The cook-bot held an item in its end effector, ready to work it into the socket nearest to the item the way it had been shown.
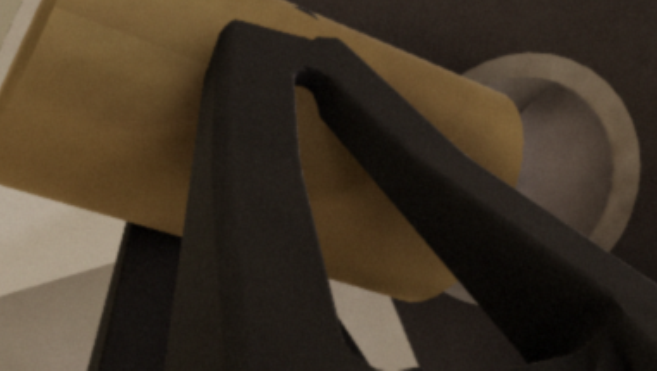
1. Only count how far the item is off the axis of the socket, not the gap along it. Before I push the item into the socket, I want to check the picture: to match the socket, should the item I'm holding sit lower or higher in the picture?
higher
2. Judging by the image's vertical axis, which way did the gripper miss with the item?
Down
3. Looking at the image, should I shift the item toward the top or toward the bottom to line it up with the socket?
Shift it toward the top of the image.
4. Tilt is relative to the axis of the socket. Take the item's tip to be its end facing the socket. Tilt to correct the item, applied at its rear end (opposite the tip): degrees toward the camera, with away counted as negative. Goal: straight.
24°
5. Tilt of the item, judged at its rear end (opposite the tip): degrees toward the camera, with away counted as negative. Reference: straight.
-24°
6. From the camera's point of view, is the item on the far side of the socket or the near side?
The far side
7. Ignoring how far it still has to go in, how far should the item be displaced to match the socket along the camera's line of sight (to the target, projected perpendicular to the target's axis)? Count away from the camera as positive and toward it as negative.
-0.8 mm
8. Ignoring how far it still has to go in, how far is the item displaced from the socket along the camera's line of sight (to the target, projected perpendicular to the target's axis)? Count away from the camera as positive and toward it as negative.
+0.8 mm
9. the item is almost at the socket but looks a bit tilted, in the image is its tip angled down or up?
its tip is angled down.
